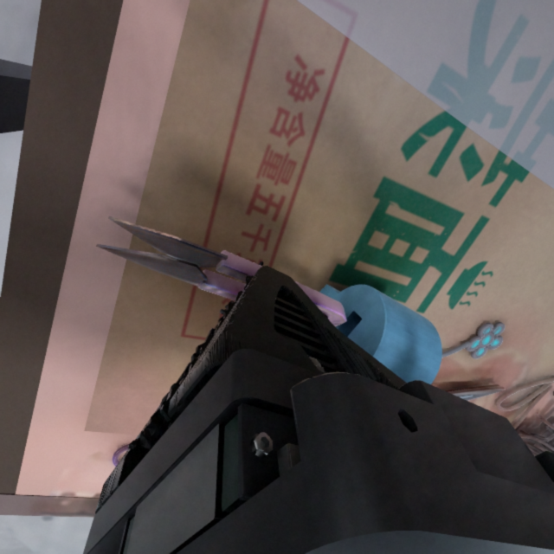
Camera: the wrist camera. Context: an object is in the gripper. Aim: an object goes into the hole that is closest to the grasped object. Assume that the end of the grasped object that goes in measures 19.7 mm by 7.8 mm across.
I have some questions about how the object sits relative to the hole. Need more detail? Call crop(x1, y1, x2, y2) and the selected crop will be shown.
crop(180, 200, 410, 430)
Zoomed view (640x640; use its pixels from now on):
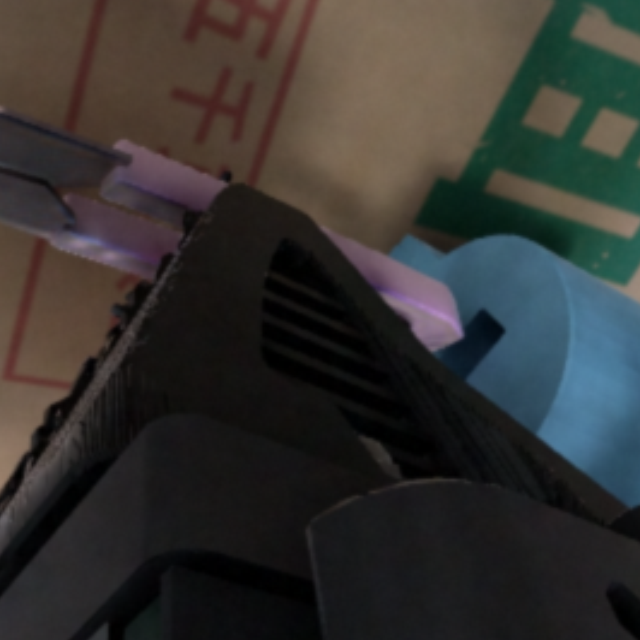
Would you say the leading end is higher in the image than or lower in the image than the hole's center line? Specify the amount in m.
0.0033 m higher
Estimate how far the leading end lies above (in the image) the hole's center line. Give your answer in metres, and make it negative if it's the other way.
0.0033
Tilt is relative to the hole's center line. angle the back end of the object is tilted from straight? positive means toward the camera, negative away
+5°
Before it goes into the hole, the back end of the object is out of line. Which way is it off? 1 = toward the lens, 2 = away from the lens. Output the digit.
1
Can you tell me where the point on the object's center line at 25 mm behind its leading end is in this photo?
[331, 288]
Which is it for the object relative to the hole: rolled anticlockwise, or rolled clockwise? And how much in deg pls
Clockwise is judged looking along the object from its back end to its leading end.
29° clockwise
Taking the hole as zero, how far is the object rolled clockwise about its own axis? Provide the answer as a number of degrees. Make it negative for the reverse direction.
29
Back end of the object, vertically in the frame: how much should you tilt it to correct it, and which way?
4°, up
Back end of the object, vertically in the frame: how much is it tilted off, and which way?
4°, down
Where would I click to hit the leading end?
[440, 329]
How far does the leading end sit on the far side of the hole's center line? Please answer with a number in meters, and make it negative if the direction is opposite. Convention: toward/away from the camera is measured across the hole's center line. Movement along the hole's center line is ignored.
0.0036
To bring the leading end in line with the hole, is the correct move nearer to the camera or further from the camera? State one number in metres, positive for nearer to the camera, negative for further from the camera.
0.0036
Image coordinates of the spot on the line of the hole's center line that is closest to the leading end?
[444, 352]
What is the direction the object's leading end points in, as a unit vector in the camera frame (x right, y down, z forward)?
[0.81, 0.33, 0.49]
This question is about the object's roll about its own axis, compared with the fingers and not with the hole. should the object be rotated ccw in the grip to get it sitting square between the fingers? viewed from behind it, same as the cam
yes
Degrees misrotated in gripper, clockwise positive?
+20°
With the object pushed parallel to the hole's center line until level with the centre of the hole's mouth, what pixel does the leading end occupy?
[455, 337]
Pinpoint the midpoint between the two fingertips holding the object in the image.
[225, 250]
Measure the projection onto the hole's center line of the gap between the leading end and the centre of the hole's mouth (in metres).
0.0037
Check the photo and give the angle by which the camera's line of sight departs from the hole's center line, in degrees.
51
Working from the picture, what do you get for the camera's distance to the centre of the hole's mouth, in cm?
15.9 cm
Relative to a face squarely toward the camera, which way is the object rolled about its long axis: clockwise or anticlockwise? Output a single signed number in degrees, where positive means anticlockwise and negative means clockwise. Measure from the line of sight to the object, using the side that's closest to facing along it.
36
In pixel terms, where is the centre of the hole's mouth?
[459, 359]
